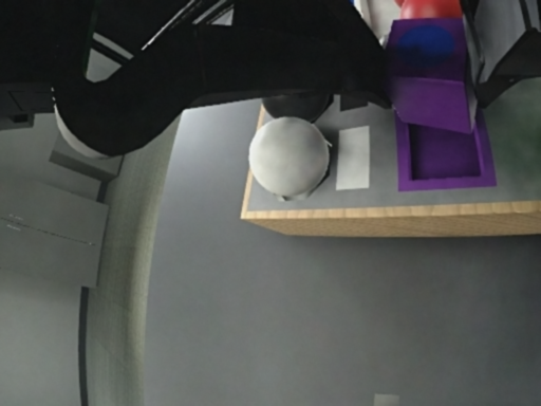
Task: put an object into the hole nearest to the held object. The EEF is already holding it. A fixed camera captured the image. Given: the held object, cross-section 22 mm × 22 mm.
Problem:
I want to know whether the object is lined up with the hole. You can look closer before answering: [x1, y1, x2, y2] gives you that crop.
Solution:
[311, 0, 541, 230]
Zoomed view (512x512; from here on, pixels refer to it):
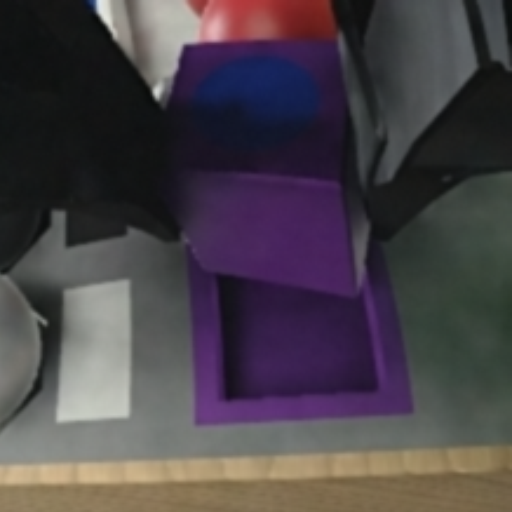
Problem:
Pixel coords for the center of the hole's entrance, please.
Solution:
(293, 314)
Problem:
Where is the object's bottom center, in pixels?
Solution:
(292, 215)
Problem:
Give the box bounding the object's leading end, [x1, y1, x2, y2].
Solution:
[202, 150, 376, 301]
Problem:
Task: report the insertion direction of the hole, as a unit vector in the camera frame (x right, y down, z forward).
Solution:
[0.60, 0.28, 0.75]
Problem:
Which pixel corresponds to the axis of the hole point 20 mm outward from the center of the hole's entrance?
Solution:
(282, 232)
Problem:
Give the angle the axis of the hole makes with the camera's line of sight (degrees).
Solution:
29°
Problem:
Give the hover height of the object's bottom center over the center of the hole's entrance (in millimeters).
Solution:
11.7 mm
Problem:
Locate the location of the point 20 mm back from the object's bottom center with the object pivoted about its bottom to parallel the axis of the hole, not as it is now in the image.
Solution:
(271, 107)
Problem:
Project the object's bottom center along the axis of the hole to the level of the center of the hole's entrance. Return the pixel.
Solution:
(299, 263)
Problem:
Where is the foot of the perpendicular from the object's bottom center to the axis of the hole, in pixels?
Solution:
(288, 270)
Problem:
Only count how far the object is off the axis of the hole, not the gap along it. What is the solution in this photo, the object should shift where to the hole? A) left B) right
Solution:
A
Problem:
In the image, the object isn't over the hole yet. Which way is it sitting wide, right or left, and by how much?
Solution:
Right, 1.8 mm
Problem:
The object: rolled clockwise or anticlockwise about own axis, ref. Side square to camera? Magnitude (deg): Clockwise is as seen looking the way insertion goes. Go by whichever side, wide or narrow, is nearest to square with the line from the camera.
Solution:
Clockwise, 23°
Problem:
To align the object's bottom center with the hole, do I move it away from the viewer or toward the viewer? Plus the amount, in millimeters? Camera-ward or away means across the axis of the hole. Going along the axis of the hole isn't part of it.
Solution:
Toward, 8.7 mm
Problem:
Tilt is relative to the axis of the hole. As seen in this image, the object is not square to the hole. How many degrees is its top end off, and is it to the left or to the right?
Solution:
5 degrees, to the left
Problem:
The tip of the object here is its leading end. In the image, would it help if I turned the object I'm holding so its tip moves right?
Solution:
No
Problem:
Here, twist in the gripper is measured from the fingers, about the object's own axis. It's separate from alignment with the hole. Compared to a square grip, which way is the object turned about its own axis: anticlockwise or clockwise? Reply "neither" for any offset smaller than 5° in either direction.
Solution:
Clockwise
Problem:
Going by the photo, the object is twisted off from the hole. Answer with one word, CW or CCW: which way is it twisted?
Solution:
CW
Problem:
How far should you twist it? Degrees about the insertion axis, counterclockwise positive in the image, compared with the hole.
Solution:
+20
